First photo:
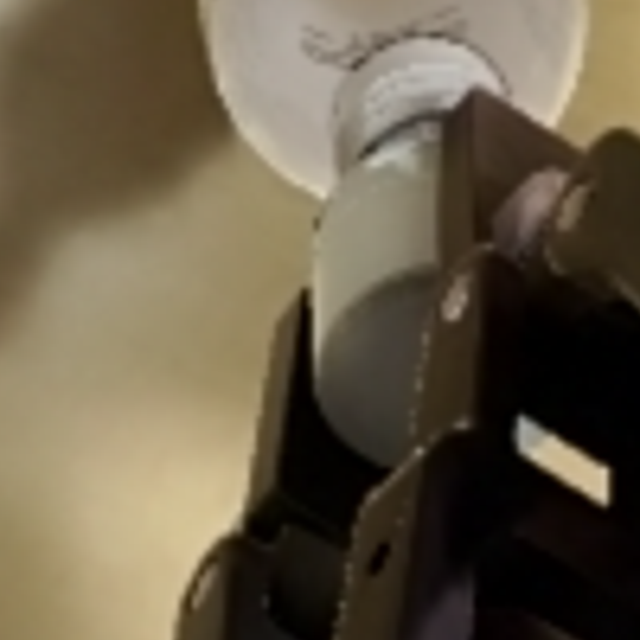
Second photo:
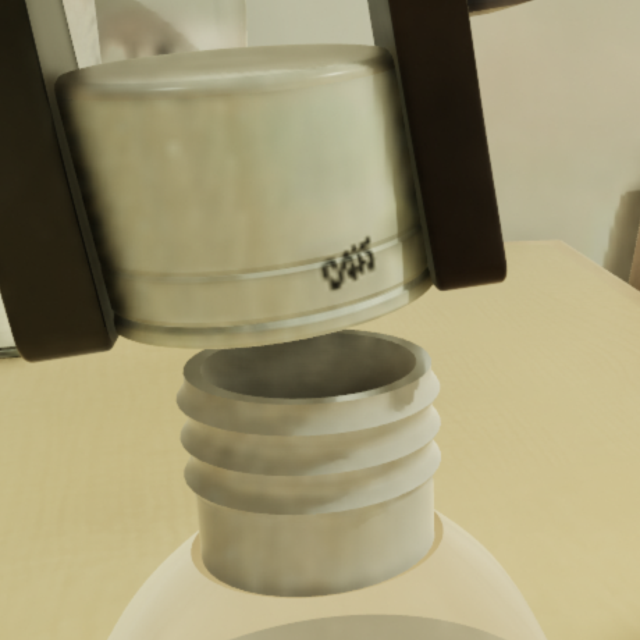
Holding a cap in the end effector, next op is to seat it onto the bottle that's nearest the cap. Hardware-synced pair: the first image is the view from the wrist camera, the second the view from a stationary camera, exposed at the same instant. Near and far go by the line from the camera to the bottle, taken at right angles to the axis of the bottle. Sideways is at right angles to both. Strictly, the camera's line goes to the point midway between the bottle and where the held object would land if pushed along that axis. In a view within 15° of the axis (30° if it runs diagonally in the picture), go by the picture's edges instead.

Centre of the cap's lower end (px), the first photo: (434, 242)
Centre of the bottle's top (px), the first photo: (440, 195)
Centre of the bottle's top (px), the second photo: (311, 362)
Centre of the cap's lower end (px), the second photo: (279, 293)
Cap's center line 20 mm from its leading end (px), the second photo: (238, 96)
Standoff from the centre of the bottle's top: 7.7 mm
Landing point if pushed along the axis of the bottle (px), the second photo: (284, 363)
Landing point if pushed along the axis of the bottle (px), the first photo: (427, 210)
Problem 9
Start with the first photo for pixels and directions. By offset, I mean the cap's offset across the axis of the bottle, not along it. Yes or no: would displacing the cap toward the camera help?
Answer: Yes
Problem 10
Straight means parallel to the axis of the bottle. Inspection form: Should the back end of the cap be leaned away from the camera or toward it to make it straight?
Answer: The back end should be leaned 6° toward the camera.
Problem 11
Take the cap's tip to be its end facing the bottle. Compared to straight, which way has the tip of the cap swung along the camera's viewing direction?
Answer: Toward the camera
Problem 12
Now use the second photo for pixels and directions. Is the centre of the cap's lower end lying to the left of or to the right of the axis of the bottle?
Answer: Left
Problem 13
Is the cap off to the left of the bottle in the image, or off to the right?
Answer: It's off to the left.
